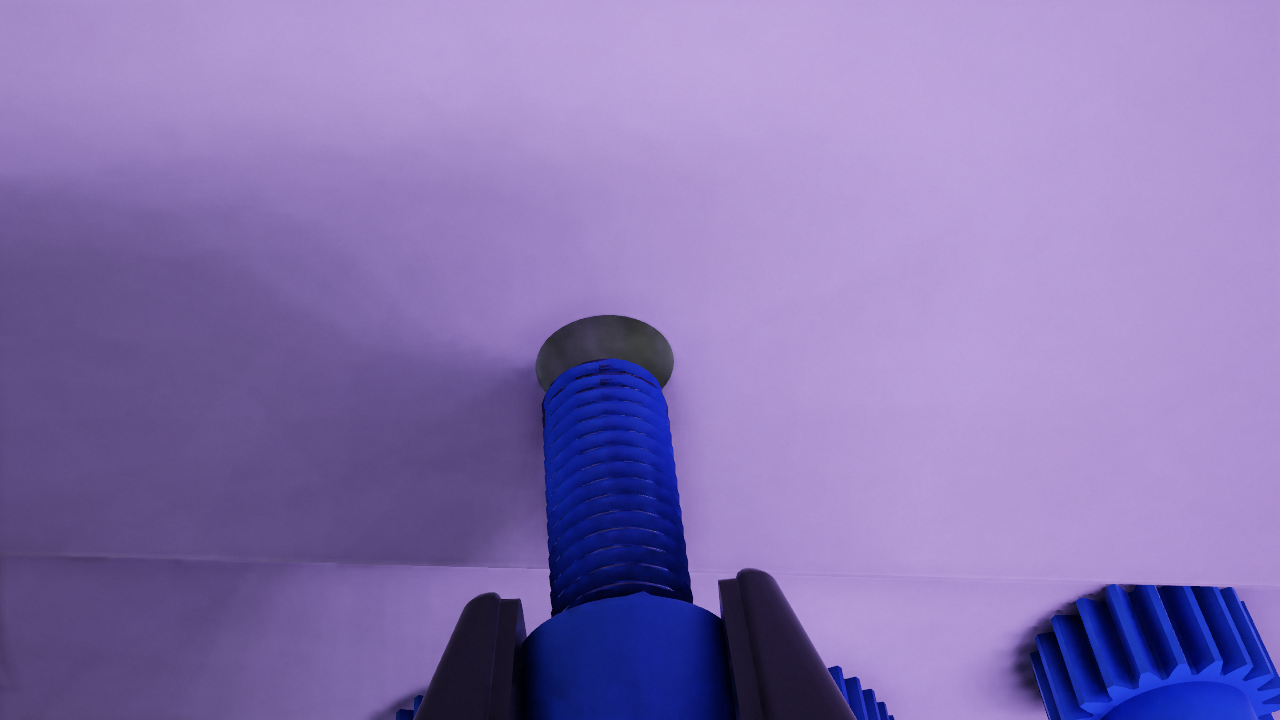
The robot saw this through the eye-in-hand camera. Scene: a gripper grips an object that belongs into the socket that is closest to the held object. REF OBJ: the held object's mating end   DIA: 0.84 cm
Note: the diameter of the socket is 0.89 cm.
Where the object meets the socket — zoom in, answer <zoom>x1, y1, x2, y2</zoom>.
<zoom>370, 160, 930, 720</zoom>
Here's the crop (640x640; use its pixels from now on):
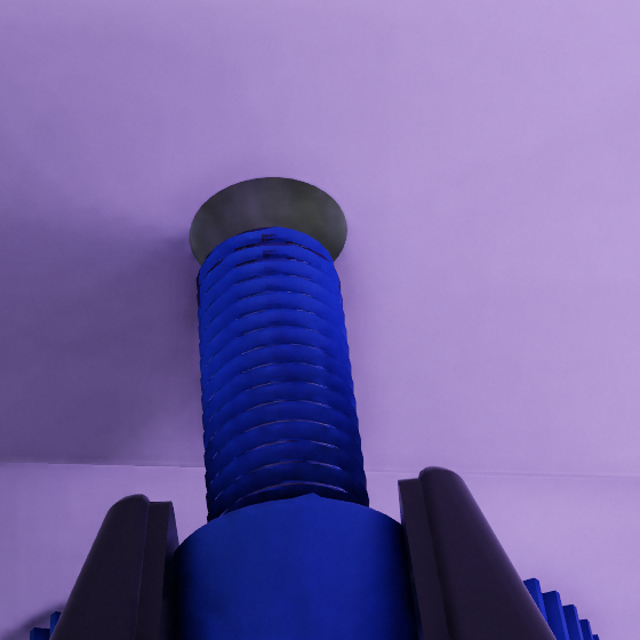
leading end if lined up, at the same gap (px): [270, 255]
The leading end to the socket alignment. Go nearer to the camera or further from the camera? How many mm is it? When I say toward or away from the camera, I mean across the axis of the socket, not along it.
nearer, 2 mm
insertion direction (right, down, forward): [-0.08, -0.70, 0.71]
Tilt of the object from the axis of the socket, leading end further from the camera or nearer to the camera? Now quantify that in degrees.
further, 0.6°
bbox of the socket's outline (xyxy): [190, 179, 346, 289]
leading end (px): [267, 278]
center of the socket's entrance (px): [268, 236]
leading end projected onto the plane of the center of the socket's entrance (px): [266, 259]
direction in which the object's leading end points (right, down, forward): [-0.08, -0.69, 0.72]
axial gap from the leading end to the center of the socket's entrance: 2 mm
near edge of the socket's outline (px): [263, 180]
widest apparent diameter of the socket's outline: 156 px
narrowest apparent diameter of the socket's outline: 109 px
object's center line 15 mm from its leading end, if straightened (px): [285, 488]
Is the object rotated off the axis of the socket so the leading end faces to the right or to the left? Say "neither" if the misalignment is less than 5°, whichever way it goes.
neither
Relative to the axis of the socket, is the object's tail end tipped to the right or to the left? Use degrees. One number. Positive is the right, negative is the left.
0.4
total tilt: 0.7°
